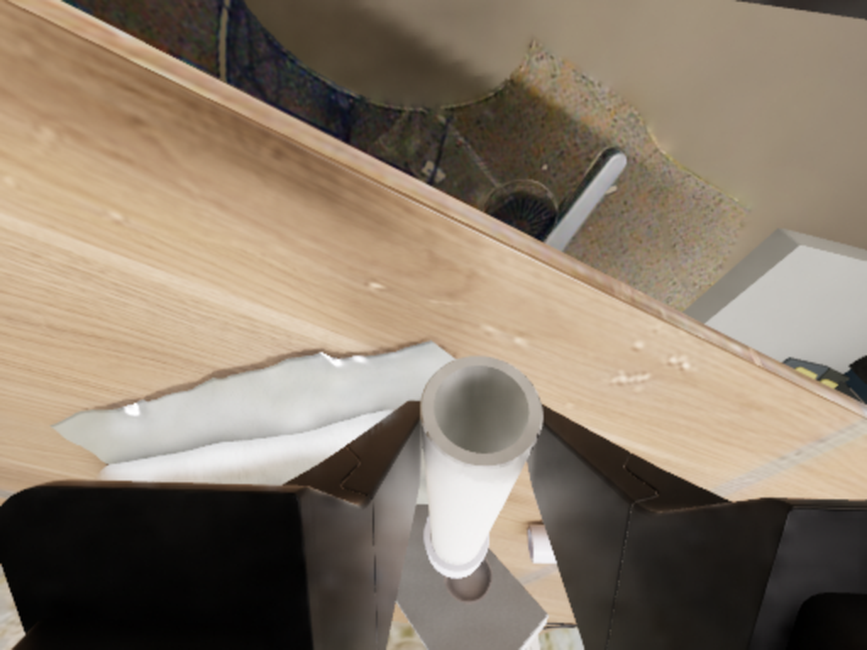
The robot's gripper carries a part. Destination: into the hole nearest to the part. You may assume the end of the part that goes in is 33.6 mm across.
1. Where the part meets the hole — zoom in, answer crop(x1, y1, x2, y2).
crop(230, 280, 600, 650)
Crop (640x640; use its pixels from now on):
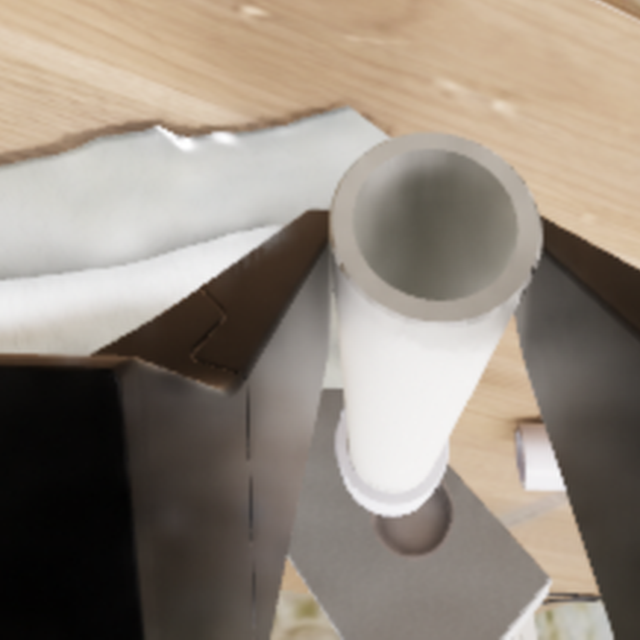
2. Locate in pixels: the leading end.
(390, 456)
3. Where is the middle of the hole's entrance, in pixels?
(411, 510)
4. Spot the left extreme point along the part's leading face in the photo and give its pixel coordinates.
(339, 464)
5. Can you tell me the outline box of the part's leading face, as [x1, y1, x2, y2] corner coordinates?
[339, 401, 441, 515]
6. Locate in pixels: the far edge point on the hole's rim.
(405, 468)
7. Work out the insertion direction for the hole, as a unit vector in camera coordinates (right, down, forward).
[0.10, 0.74, 0.67]
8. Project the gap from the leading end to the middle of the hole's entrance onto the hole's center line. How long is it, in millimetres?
Unclear from this far: about 86 to 123 mm. A closer look would settle it.
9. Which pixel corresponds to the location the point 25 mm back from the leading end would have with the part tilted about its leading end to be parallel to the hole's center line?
(384, 425)
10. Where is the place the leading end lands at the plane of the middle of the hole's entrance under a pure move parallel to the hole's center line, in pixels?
(405, 542)
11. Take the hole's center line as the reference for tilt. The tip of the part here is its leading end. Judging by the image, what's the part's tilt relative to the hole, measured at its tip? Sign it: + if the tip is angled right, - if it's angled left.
-3°
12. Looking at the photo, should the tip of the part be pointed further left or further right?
It should be pointed further right.
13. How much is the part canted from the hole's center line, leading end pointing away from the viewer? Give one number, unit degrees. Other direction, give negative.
12
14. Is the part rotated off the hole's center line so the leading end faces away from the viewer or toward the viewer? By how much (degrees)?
away, 12°
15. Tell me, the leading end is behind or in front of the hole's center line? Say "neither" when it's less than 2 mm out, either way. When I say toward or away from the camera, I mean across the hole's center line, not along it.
in front
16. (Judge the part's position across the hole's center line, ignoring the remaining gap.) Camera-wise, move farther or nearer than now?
Farther
